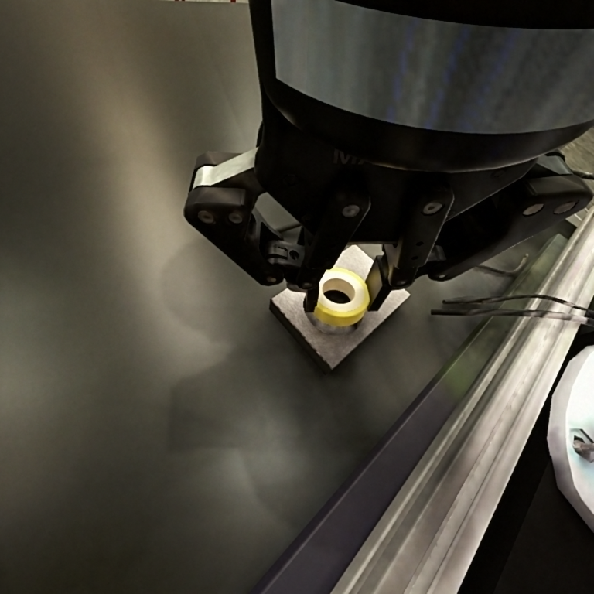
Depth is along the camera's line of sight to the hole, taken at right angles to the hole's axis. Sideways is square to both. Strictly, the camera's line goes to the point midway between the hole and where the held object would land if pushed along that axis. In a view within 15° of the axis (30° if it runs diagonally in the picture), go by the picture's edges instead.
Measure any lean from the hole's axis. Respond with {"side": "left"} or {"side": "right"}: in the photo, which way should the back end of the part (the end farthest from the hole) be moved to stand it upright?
{"side": "right"}

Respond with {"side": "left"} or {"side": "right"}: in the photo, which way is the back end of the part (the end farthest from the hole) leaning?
{"side": "left"}

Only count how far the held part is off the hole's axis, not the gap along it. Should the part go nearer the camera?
Yes
